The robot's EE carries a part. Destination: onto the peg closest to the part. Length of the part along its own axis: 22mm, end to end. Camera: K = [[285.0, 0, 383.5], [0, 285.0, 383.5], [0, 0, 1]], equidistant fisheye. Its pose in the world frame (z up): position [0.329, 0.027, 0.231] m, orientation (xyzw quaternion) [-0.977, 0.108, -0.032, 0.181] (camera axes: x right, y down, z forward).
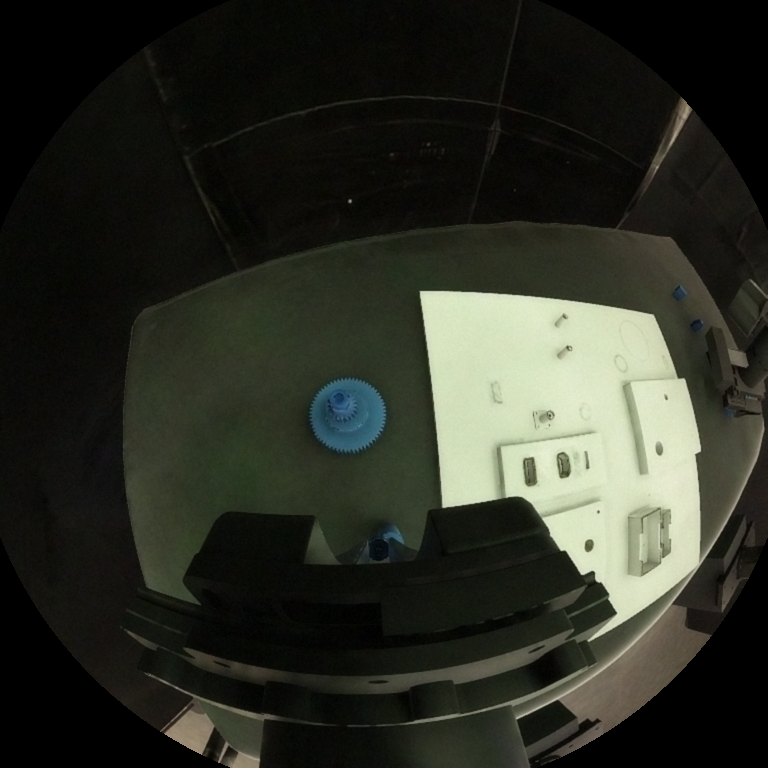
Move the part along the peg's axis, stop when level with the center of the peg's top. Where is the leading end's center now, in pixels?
[378, 544]

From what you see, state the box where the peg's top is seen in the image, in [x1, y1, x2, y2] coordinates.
[378, 532, 404, 556]

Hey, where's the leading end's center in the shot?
[378, 546]

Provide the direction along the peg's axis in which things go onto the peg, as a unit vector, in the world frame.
[0.00, 0.00, -1.00]

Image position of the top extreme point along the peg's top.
[391, 531]

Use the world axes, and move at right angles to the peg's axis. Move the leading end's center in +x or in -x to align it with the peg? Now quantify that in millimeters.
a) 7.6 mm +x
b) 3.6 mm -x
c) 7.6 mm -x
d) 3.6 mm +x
a

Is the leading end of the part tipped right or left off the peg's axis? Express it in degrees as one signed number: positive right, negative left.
0

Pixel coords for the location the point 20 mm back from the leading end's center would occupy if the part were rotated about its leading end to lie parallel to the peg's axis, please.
[379, 553]

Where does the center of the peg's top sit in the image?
[391, 544]

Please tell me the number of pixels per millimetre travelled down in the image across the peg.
1.5

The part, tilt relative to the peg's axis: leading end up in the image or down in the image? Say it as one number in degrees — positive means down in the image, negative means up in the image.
3

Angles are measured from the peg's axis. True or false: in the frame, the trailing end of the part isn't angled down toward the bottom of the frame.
True

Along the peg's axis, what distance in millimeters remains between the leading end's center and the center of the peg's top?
Unclear when looking along the axis: roughly 0 to 8 mm. A look from the side would help.

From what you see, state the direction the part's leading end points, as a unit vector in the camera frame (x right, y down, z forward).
[-0.02, 0.41, 0.91]
